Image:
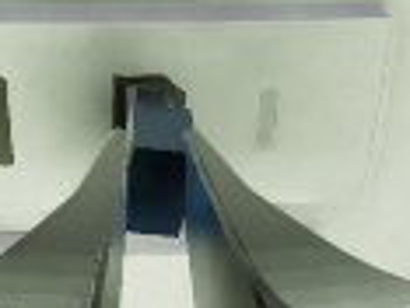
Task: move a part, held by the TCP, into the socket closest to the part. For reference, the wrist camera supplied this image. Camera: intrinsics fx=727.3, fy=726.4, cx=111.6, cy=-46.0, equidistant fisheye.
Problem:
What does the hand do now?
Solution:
It's lined up and straight, so push it straight in.
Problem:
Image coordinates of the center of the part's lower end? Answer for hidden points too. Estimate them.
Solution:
(150, 121)
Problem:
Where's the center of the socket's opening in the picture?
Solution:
(148, 121)
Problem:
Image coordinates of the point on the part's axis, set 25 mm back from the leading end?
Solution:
(155, 188)
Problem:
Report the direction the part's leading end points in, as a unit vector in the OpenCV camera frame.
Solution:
[0.00, -0.32, 0.95]
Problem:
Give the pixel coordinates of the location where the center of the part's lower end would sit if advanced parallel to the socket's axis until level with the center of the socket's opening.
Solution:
(149, 120)
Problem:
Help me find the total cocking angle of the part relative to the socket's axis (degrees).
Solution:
0.6°
